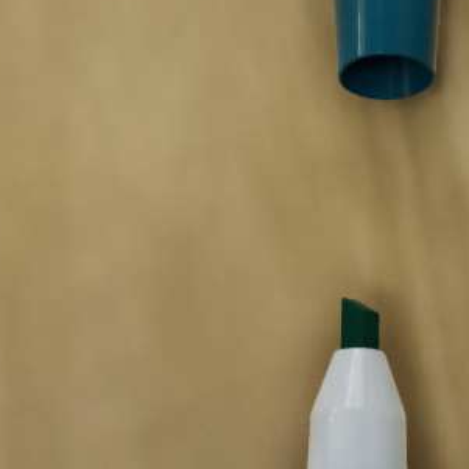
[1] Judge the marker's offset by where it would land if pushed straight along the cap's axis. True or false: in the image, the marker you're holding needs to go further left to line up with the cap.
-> False
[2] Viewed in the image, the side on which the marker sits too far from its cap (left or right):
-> Left
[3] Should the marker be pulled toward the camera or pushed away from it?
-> pushed
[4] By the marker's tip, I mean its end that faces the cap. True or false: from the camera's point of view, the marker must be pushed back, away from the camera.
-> True
